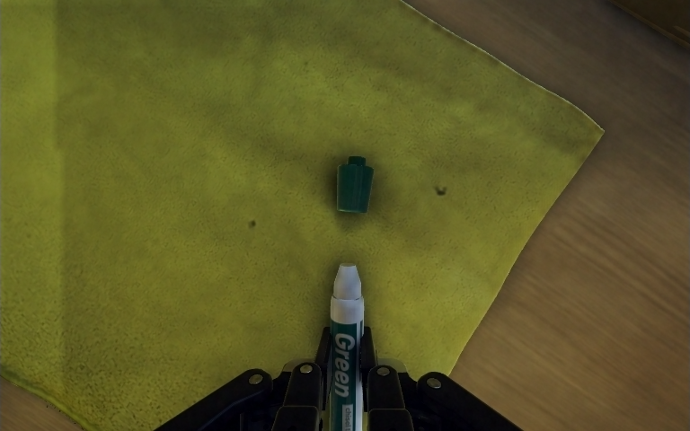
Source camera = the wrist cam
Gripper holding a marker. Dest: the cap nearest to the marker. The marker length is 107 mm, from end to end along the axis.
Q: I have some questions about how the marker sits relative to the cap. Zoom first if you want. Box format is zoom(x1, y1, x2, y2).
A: zoom(250, 190, 440, 380)
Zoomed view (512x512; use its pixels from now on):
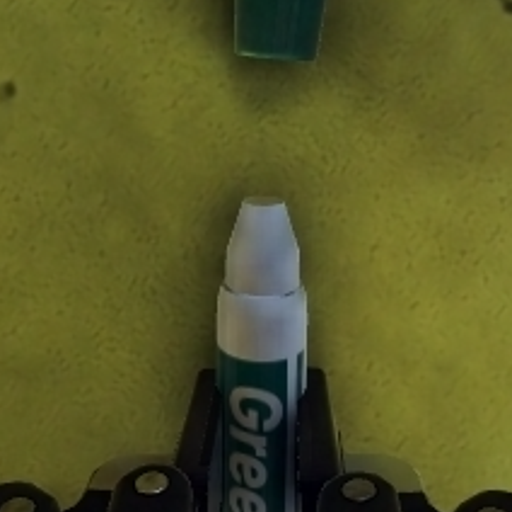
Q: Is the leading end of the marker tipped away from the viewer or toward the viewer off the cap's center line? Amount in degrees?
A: toward, 1 degree
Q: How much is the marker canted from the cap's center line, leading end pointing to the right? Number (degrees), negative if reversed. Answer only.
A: -4
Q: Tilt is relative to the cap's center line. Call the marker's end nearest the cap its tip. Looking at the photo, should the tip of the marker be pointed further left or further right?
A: It should be pointed further right.
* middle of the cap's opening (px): (275, 57)
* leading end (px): (263, 200)
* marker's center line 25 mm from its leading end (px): (261, 325)
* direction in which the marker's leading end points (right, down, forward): [0.01, -1.00, -0.05]
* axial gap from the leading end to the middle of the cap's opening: 28 mm
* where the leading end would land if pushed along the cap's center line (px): (275, 57)
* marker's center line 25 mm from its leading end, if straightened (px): (252, 325)
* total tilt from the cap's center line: 4 degrees
